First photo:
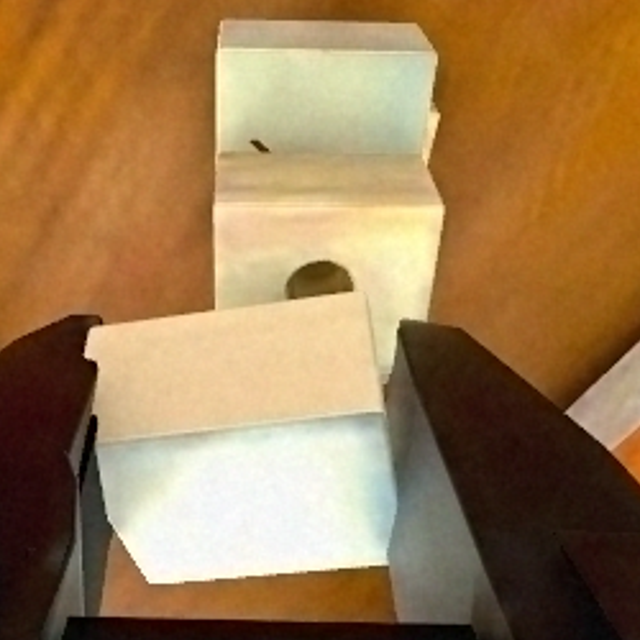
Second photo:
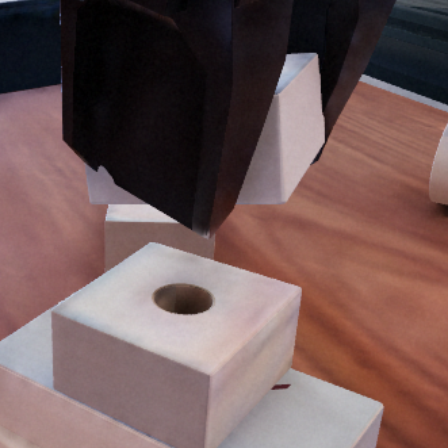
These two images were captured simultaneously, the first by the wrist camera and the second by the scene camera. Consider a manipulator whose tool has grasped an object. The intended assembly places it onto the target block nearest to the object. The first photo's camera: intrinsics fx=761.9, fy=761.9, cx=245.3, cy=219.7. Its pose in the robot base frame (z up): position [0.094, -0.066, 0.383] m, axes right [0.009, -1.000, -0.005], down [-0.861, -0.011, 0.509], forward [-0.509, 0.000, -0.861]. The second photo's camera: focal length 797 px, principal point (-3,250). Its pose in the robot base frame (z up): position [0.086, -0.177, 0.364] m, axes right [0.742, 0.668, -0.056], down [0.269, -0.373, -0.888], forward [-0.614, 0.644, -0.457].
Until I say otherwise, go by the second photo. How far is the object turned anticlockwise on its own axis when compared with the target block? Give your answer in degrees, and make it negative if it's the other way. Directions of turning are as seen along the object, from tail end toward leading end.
12
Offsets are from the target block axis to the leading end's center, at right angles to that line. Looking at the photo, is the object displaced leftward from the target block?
No
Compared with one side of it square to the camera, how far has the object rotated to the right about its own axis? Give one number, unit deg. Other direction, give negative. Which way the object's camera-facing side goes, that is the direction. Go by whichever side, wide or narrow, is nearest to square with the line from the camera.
-18
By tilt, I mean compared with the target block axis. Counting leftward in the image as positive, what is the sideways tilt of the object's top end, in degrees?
9°
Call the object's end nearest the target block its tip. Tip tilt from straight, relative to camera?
5° toward the camera.
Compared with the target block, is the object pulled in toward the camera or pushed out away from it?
Pushed out
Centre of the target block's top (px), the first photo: (323,295)
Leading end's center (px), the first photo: (251,389)
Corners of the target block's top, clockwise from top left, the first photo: (212,202), (447,205), (419,375), (214,372)
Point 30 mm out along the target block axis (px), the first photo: (346,464)
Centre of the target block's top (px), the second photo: (177,298)
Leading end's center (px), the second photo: (211,173)
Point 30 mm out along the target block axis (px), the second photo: (187,119)
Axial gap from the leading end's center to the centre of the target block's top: 18.2 mm
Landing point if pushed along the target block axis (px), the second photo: (204,272)
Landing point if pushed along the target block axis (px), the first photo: (251,298)
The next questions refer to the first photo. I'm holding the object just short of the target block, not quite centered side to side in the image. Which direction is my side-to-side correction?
Rightward.
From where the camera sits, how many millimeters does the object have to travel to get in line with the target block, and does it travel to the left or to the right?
10.0 mm, to the right
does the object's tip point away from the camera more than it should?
no
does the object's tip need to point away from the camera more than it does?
yes
